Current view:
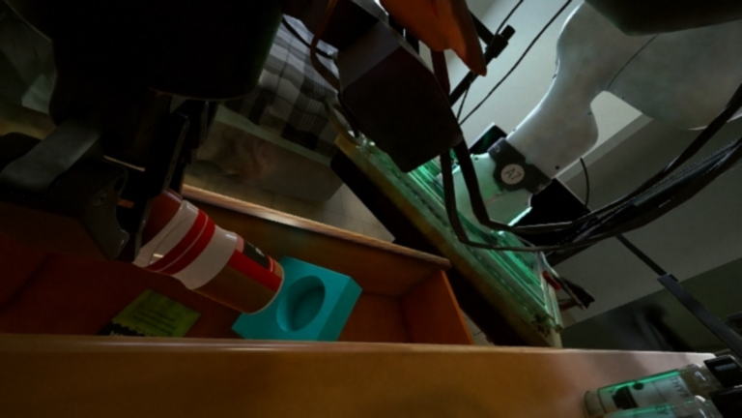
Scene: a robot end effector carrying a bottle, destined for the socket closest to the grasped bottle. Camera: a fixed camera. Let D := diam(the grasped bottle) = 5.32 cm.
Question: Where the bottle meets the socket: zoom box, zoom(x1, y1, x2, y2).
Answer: zoom(100, 168, 350, 418)
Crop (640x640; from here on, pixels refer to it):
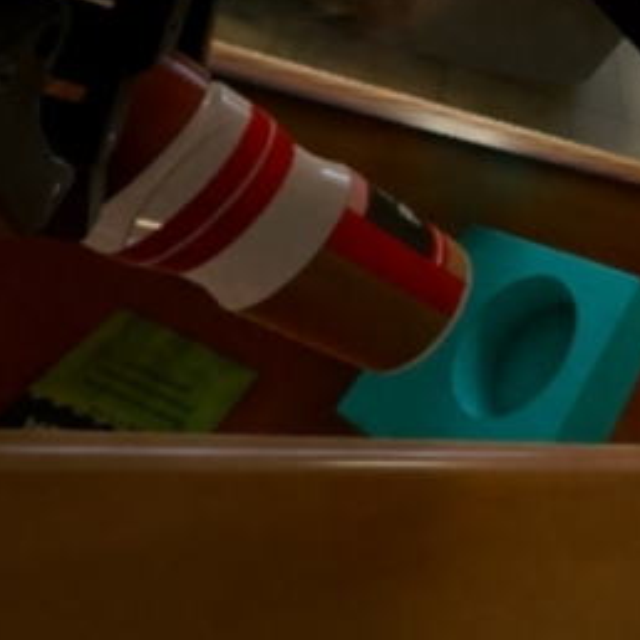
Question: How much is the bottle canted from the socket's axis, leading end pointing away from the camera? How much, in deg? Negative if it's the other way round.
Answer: +1
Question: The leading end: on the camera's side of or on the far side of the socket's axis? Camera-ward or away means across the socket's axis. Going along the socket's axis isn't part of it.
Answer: far side
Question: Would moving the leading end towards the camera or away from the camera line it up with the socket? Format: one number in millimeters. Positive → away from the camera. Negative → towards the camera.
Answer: -27
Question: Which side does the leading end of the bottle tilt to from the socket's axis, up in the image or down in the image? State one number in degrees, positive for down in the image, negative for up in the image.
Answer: -3
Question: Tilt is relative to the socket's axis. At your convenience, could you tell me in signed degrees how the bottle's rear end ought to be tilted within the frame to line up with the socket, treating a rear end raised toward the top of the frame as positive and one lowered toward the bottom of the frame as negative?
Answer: +3°
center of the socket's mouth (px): (513, 341)
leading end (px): (419, 306)
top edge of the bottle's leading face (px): (460, 249)
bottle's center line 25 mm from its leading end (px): (370, 278)
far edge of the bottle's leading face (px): (389, 284)
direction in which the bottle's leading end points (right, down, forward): [0.42, 0.61, 0.67]
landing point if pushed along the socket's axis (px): (463, 335)
